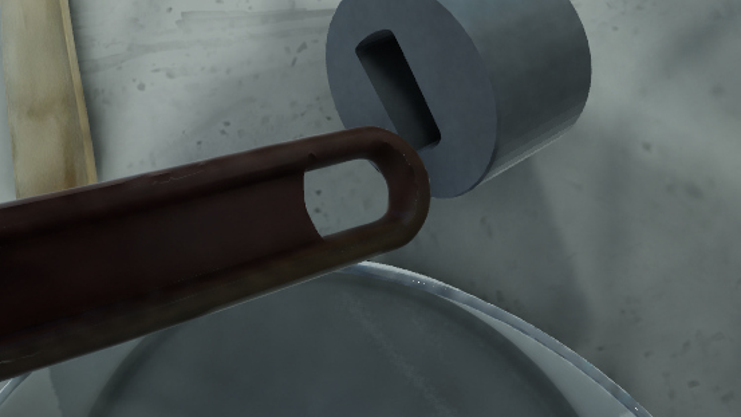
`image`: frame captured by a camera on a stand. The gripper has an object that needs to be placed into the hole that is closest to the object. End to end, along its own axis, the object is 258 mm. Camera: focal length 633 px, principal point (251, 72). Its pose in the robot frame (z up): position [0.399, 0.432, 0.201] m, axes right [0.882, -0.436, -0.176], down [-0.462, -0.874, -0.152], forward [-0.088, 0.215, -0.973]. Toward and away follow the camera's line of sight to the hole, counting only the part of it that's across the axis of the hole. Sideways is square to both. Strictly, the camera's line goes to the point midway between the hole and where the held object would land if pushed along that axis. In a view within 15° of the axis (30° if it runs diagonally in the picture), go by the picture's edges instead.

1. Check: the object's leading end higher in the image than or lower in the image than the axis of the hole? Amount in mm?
15.2 mm lower
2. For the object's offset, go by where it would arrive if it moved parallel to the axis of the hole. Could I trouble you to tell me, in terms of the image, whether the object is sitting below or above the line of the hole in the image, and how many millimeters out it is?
Below, 15.2 mm
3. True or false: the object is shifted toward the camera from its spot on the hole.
True
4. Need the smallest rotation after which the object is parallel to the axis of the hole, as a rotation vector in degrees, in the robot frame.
[6, 0, 8]
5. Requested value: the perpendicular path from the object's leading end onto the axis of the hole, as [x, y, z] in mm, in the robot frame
[-6.2, 15.6, -8.9]
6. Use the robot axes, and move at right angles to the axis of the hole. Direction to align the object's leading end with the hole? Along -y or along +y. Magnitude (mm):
15.6 mm +y
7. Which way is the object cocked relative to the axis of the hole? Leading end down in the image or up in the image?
down
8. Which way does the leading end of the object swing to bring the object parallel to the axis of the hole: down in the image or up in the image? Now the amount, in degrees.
10.3 deg up
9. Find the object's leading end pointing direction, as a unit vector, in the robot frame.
[0.80, -0.18, -0.57]
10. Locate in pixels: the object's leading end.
(419, 174)
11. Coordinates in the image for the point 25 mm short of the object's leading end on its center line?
(292, 207)
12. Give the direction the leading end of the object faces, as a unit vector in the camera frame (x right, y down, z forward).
[0.89, -0.13, 0.44]
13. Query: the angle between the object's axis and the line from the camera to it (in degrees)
51.3
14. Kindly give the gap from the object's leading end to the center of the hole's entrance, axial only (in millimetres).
14.3
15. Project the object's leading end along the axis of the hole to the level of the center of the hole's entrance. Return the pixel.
(474, 145)
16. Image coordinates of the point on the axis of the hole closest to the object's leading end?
(345, 114)
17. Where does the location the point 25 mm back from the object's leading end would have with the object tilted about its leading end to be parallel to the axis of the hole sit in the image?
(303, 236)
